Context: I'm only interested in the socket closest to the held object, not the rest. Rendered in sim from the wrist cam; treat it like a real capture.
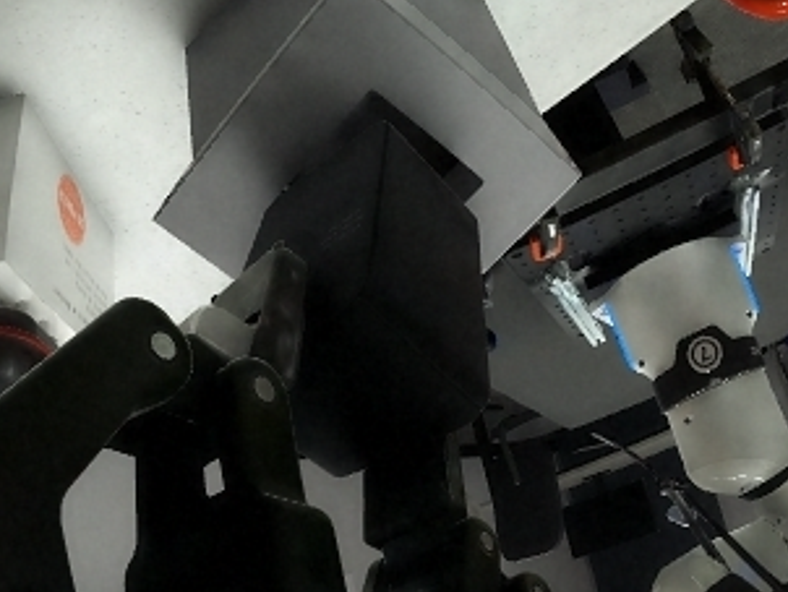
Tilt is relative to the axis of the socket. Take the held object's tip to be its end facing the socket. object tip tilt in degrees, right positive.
3
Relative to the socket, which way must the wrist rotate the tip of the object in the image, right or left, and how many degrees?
Left, 3 degrees
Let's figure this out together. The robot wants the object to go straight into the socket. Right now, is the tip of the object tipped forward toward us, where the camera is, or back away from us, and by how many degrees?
Forward toward us, 9 degrees.
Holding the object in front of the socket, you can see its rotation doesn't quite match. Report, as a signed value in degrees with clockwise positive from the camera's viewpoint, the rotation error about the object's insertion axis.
+9 degrees
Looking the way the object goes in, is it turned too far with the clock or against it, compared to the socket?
With it
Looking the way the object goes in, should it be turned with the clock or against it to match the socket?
Against it
